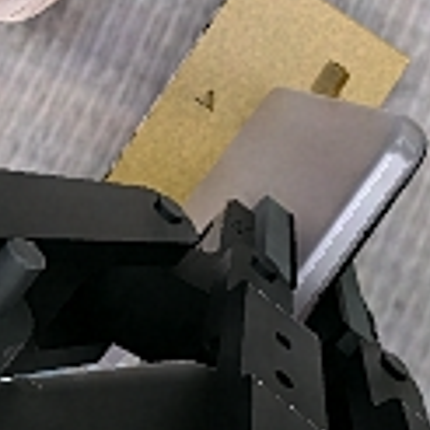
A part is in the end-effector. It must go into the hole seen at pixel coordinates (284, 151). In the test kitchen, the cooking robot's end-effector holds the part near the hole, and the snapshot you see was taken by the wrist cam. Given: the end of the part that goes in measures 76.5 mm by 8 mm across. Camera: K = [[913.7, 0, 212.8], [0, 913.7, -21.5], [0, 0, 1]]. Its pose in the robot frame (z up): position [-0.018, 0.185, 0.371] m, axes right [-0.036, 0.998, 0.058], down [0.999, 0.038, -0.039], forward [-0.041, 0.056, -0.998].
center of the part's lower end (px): (218, 176)
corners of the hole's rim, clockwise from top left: (329, 57), (352, 73), (238, 246), (215, 231)
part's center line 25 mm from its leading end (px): (224, 186)
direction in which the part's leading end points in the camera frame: [-0.08, 0.08, 0.99]
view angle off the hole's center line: 11 degrees
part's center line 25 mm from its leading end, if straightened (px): (222, 189)
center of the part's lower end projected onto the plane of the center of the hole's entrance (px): (213, 163)

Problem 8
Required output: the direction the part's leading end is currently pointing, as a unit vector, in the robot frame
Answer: [0.04, -0.02, -1.00]

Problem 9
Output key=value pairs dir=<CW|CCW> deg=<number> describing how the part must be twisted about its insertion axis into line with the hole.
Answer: dir=CCW deg=4

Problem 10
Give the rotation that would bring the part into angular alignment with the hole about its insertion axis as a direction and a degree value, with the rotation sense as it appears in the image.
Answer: anticlockwise 4 deg

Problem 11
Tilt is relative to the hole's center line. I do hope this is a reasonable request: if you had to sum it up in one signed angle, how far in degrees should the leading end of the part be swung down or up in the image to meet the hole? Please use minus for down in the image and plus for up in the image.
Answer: +3°

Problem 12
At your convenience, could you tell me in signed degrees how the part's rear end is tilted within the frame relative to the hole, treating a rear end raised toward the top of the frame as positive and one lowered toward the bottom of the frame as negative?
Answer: +3°

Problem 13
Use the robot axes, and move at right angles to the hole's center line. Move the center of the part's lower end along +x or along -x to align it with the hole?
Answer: -x

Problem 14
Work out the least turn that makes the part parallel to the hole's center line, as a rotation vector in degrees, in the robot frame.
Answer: [1, 3, 0]

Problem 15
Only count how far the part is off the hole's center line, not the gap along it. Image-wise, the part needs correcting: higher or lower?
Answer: Higher

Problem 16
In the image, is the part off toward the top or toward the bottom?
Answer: Bottom

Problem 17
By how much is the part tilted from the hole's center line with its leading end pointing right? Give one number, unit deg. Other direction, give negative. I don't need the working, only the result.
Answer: -1
